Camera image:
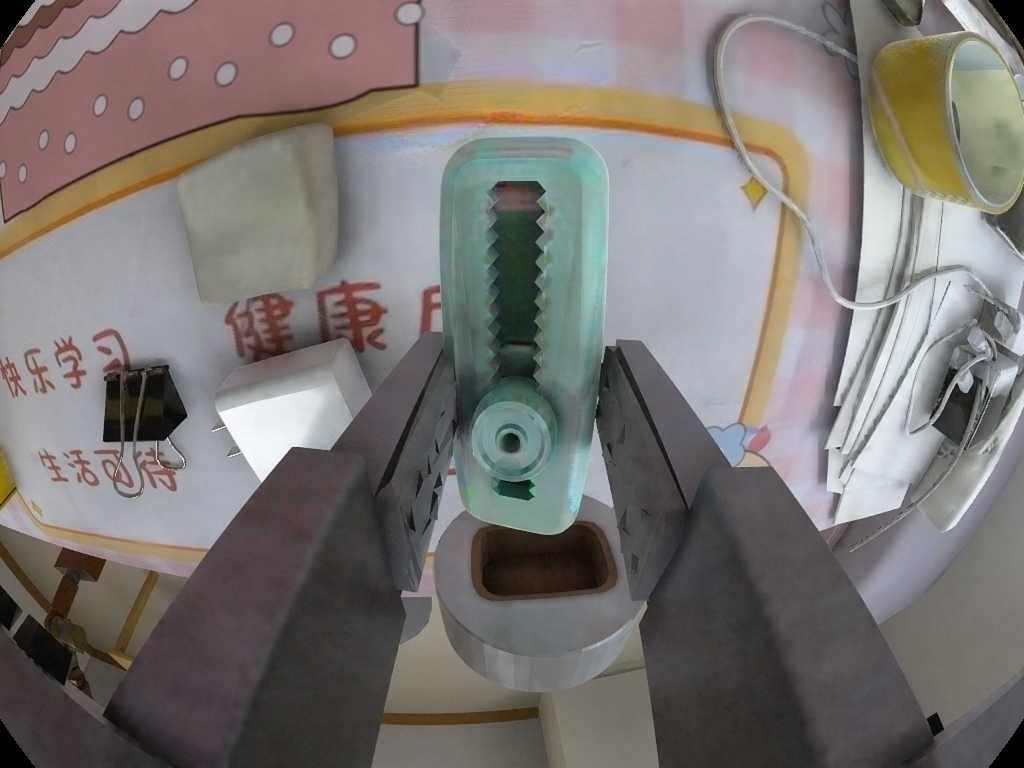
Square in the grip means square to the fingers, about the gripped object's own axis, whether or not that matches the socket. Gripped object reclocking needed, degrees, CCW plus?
+12.0°
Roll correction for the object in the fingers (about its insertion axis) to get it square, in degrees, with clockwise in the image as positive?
-12.0°
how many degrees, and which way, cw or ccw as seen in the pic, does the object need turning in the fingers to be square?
12.0° ccw
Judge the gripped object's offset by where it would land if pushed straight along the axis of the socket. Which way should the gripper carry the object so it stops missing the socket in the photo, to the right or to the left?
It should carry it to the right.
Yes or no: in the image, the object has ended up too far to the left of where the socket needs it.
Yes
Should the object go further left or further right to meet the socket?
right
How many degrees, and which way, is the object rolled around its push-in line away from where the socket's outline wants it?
18.1° clockwise.
